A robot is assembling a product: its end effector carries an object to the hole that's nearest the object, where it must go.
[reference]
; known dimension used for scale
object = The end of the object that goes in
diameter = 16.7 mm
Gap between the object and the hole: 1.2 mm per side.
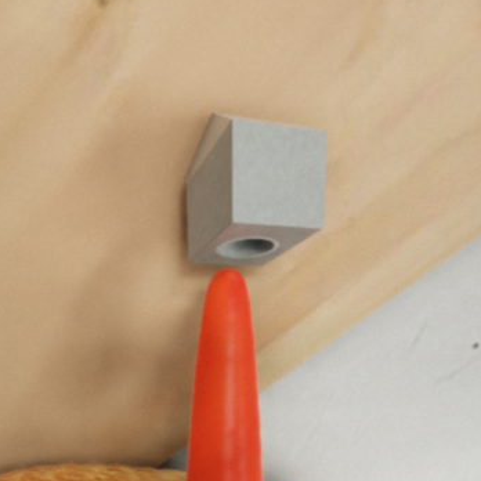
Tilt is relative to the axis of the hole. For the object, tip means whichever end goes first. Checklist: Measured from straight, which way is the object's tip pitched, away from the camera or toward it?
The tip is pitched 7° toward the camera.

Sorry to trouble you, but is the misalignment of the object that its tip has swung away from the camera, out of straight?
No

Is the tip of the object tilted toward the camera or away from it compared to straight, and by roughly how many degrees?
Toward the camera, 7°

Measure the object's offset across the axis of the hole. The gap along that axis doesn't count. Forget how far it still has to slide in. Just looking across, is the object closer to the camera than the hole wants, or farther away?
farther away

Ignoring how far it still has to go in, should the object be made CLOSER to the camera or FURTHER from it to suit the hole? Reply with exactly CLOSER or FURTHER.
CLOSER

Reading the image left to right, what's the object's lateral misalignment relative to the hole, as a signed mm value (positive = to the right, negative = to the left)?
-7.3 mm

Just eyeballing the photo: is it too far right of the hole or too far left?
It's too far left.
